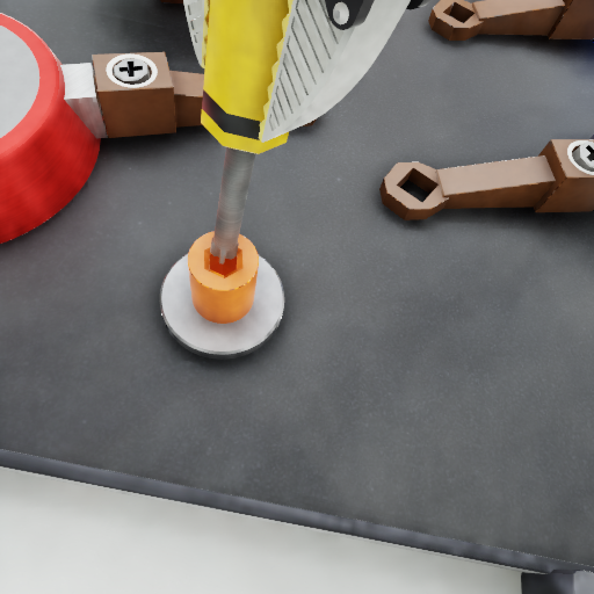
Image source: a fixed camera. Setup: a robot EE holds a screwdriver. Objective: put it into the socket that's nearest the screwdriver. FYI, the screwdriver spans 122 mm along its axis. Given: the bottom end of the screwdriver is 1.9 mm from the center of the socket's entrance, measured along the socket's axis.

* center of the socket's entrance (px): (223, 259)
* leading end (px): (222, 256)
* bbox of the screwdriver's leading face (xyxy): [209, 245, 236, 267]
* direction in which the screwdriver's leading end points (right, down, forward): [-0.23, 0.51, 0.83]
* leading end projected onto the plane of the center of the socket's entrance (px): (222, 258)
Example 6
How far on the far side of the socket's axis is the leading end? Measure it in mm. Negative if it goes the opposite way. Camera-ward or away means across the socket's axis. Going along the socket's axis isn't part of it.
0.2
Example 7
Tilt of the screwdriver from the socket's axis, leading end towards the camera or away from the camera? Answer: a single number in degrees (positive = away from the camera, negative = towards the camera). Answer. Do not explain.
-4
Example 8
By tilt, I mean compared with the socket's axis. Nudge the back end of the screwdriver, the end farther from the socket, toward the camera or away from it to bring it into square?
Toward the camera
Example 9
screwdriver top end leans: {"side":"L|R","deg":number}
{"side":"R","deg":6}
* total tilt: 7 degrees
